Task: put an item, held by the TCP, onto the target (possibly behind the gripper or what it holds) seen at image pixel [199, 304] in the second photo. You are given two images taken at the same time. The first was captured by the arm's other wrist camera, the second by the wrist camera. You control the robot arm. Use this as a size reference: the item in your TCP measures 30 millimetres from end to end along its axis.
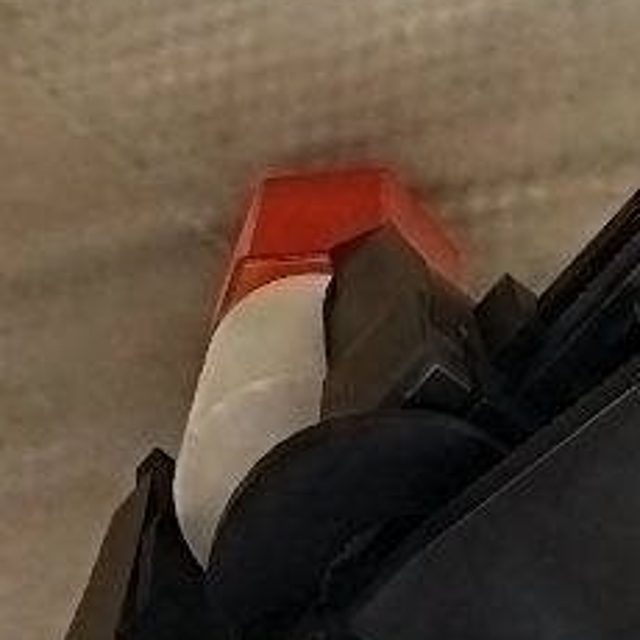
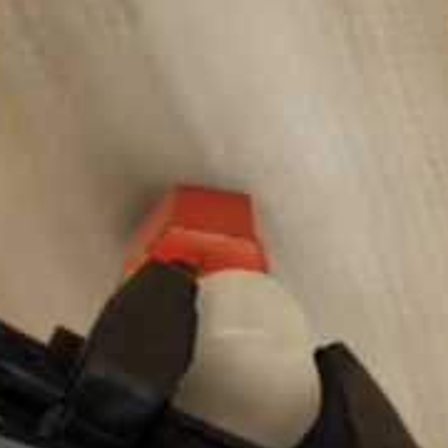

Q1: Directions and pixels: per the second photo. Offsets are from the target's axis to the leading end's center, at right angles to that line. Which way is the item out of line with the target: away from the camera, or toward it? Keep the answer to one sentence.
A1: It is out of line toward the camera.

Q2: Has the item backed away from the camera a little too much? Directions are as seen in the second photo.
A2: No

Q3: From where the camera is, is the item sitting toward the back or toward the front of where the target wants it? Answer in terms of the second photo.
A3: front

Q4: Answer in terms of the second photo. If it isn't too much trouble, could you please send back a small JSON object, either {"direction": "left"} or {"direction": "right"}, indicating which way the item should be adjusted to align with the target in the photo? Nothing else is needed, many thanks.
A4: {"direction": "left"}
